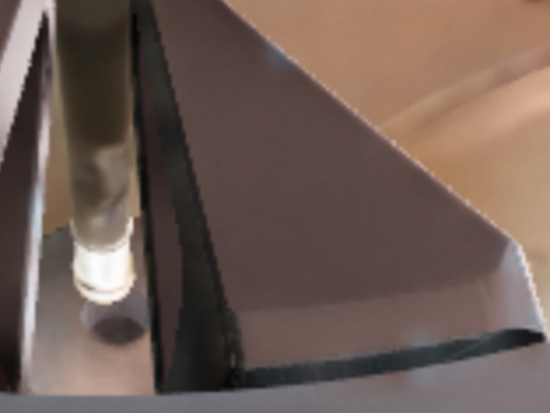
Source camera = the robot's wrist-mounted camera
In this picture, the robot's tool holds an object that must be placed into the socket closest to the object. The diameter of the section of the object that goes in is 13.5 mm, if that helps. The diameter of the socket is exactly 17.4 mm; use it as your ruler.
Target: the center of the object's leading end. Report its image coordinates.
[104, 279]
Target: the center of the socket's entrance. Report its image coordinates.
[117, 315]
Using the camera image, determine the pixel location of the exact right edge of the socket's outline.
[152, 314]
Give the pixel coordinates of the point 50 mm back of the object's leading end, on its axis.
[99, 182]
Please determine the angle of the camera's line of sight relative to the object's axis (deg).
22 deg
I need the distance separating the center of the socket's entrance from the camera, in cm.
23.7 cm
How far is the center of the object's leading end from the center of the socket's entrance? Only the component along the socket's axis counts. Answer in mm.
Unclear from this far: roughly 14 to 39 mm. A closer look would help.
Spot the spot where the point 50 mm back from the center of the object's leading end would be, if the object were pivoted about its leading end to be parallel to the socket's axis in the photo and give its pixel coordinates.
[101, 181]
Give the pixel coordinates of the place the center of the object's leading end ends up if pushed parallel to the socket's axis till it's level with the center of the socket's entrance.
[105, 314]
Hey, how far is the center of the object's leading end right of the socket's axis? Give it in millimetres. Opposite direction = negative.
-3.0
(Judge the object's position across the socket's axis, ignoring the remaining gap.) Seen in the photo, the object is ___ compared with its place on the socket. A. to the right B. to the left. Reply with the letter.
B
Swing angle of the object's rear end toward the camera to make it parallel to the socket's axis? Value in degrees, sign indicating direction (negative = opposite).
0
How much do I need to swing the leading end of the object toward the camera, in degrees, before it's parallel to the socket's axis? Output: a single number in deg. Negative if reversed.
0
